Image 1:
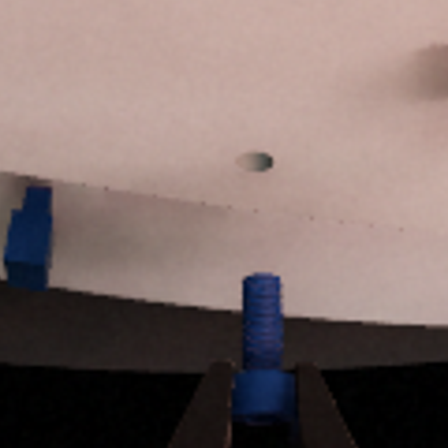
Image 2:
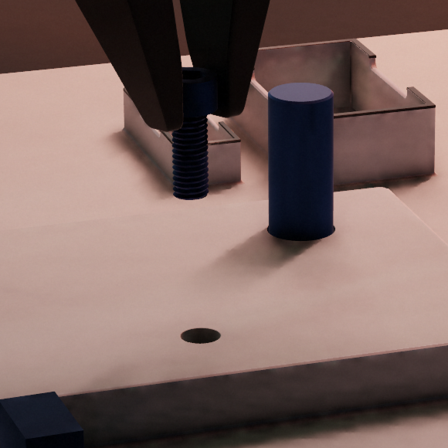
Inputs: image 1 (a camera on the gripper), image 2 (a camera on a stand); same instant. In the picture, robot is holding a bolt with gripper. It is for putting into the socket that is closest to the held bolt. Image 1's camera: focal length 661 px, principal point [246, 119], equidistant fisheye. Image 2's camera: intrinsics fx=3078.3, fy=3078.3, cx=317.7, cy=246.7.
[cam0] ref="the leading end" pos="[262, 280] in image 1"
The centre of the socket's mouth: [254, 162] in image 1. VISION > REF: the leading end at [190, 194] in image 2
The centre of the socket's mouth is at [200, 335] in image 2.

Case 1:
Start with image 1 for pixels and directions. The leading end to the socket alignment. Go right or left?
left

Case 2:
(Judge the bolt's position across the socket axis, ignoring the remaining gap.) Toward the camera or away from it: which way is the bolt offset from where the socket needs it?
Toward

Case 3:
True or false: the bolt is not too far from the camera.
True
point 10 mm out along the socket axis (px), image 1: [254, 199]
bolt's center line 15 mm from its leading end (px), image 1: [262, 351]
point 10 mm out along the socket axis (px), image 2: [199, 294]
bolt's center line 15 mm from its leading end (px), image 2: [189, 131]
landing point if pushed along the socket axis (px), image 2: [193, 326]
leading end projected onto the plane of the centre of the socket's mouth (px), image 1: [261, 149]
